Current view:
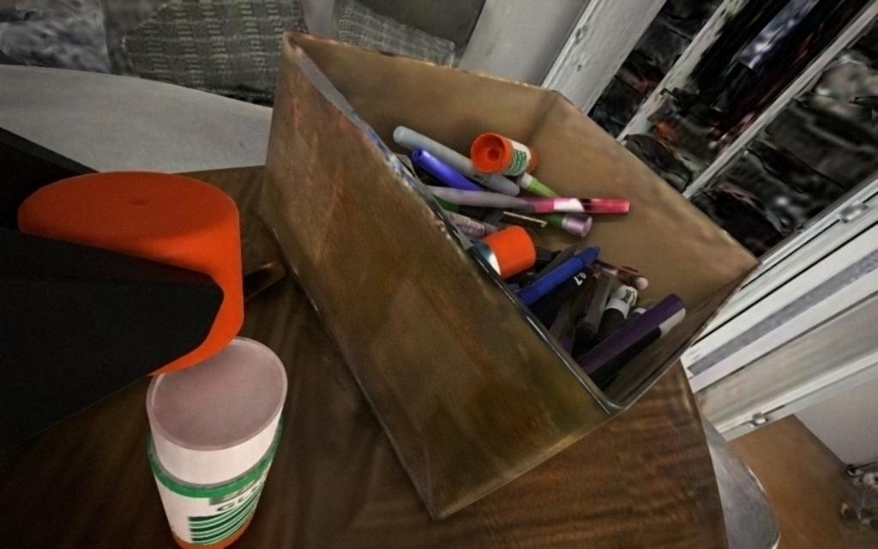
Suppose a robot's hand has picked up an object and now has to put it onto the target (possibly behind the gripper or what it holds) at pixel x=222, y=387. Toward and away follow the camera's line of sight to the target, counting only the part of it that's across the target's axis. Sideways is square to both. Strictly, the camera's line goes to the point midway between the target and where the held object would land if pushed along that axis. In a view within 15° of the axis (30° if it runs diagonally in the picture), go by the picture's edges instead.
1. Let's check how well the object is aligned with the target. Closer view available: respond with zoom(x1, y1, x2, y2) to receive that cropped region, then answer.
zoom(0, 139, 410, 549)
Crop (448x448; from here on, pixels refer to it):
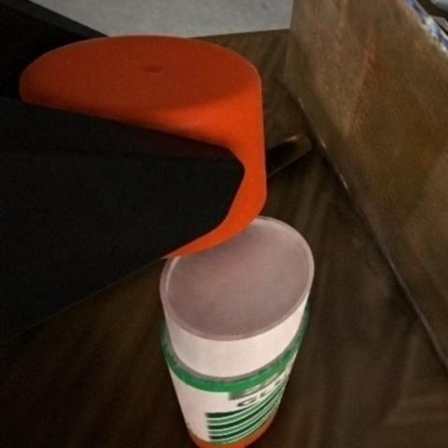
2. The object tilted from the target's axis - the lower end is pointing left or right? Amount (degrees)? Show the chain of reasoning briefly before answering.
Lower end at (177, 199)
20 mm back along its center line: (157, 90)
If it were straight, that would be at (166, 113)
The difference has a component of 9.9 px left
At about 9.34 px/mm, that's 9.9 / 9.34 = 1.1 mm
Its top leans asin(1.1 / 20) = 3° that way, so its lower end points right
=> right, 3 degrees
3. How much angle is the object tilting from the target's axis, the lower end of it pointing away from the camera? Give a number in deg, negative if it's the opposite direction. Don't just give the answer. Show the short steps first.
Lower end at (177, 199)
20 mm back along its center line: (157, 90)
If it were straight, that would be at (166, 113)
The difference has a component of 27.4 px away from the camera
At about 5.22 px/mm, that's 27.4 / 5.22 = 5.2 mm
Its top leans asin(5.2 / 20) = 15° that way, so its lower end points toward the camera
=> -15
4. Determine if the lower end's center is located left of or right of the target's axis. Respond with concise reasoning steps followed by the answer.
Lower end at (177, 199), target at (243, 271)
Gap along the axis ≈ 7.3 mm
Pushed straight on, it lands at (181, 222)
Its miss has a component of 60.2 px left
Scale that way ≈ 6.94 px/mm
Offset = 60.2 / 6.94 = 8.7 mm
=> left
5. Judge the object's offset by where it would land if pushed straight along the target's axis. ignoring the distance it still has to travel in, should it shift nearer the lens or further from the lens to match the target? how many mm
nearer the lens, 11.2 mm
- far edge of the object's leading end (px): (180, 153)
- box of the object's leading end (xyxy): [68, 153, 266, 261]
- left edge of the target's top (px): (158, 286)
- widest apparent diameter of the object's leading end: 201 px
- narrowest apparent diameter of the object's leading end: 103 px
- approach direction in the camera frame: [-0.40, 0.65, 0.65]
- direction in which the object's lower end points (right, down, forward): [-0.24, 0.82, 0.52]
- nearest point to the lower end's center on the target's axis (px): (244, 251)
